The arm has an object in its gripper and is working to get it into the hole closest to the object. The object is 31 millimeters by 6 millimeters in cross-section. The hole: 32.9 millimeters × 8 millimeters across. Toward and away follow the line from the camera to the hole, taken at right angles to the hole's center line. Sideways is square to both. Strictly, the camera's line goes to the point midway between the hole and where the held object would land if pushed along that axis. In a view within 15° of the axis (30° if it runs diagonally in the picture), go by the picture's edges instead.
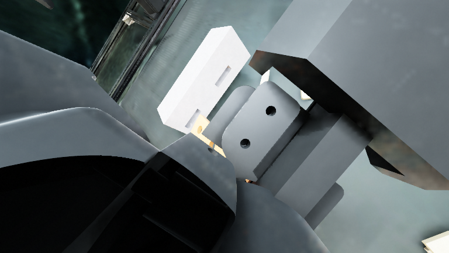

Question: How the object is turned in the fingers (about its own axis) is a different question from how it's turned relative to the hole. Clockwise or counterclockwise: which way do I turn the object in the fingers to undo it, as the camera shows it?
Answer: clockwise
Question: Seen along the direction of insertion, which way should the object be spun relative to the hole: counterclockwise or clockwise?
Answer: It should be spun clockwise.
